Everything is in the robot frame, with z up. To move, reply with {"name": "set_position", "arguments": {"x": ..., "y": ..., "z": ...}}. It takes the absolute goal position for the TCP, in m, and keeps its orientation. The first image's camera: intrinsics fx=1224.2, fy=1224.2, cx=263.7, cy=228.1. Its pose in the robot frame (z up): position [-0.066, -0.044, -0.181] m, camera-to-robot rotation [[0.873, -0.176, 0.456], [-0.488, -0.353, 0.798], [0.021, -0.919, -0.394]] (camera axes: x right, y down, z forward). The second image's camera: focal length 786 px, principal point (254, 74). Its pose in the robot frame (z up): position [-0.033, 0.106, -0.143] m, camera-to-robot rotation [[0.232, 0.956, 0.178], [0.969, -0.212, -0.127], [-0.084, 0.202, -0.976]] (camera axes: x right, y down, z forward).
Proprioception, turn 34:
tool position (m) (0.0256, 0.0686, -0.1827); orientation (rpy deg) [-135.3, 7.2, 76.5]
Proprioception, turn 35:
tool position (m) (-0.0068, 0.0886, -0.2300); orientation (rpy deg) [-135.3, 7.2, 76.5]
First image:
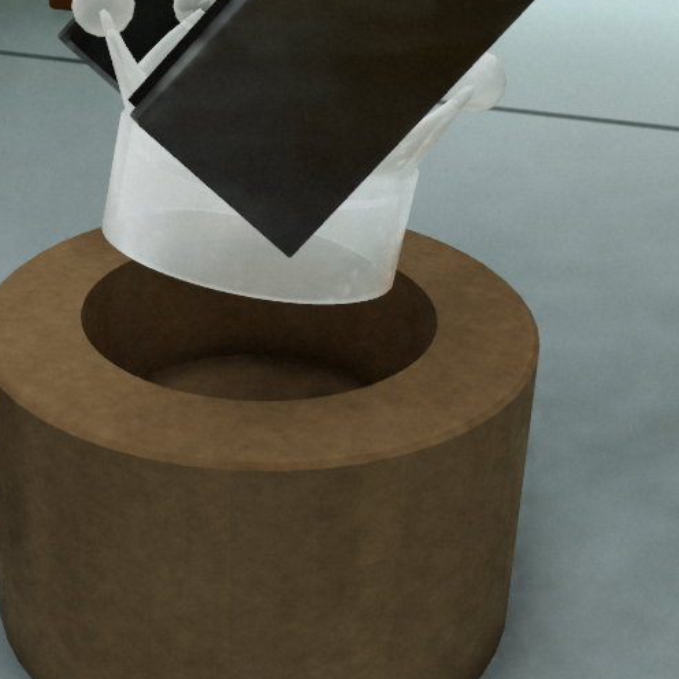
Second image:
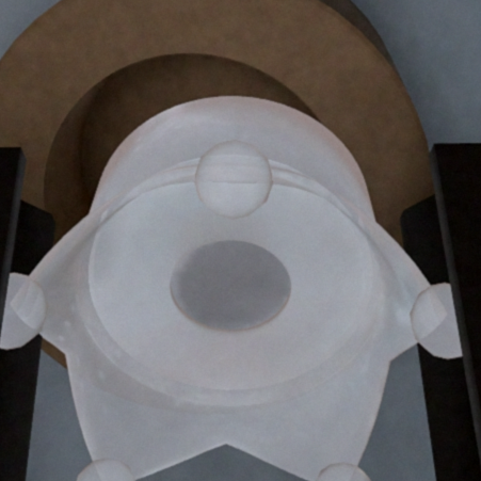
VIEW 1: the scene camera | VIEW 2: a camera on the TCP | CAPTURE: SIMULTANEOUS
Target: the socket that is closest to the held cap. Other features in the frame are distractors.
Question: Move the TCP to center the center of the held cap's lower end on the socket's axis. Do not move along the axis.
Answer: {"name": "set_position", "arguments": {"x": -0.0085, "y": 0.0823, "z": -0.2300}}
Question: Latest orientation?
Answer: [-135.3, 7.2, 76.5]
